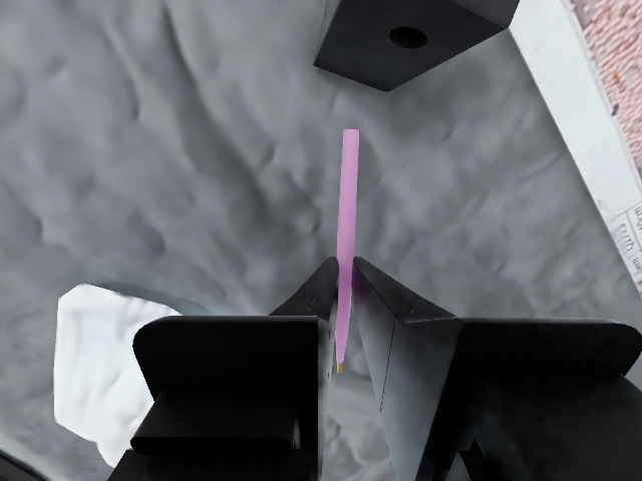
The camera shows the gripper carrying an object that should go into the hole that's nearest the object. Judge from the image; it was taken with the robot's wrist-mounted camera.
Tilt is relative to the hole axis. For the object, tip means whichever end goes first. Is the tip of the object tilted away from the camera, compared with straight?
No
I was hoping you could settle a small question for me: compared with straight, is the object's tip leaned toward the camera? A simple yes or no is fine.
Yes
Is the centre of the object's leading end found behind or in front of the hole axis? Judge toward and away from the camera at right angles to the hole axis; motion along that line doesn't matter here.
in front
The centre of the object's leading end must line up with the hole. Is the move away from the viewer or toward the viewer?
away
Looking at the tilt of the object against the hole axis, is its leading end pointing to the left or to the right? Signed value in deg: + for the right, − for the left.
-13
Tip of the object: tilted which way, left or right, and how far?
13° to the left
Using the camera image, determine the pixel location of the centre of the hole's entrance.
(408, 38)
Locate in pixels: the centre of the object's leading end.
(351, 129)
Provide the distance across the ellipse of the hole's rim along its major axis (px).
38
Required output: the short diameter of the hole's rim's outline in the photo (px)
21
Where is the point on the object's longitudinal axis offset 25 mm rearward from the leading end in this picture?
(347, 200)
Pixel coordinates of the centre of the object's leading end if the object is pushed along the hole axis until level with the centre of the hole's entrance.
(378, 28)
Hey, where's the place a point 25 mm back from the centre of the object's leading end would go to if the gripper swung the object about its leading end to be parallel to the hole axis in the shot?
(332, 200)
